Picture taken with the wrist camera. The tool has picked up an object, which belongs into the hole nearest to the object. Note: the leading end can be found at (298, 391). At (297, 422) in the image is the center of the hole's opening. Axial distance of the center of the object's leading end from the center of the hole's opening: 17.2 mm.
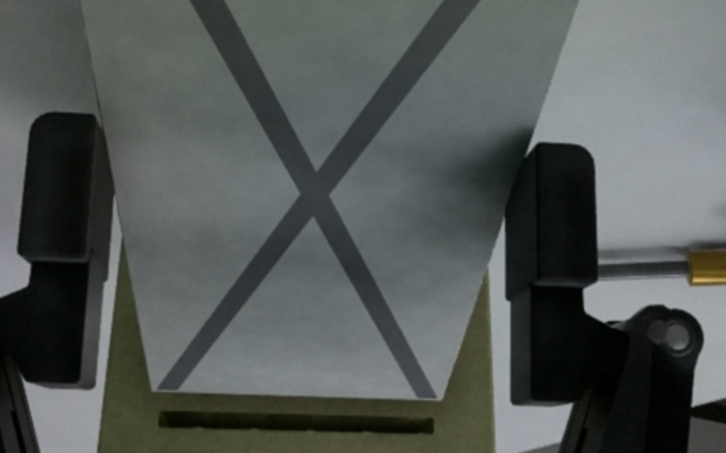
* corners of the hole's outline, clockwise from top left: (159, 410), (433, 417), (433, 434), (157, 427)
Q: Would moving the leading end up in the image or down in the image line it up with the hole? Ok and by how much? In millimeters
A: down, 2 mm
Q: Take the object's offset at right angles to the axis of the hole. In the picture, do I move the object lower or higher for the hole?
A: Move it lower in the picture.
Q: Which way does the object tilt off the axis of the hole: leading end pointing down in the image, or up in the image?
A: down
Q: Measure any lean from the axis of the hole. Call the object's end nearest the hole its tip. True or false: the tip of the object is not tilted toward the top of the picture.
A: True
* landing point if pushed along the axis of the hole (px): (298, 413)
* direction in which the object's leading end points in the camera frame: [-0.11, 0.56, 0.82]
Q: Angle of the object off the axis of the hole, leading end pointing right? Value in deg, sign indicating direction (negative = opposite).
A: -1
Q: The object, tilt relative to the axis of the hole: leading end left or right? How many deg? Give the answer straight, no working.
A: left, 1°
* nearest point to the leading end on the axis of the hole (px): (298, 401)
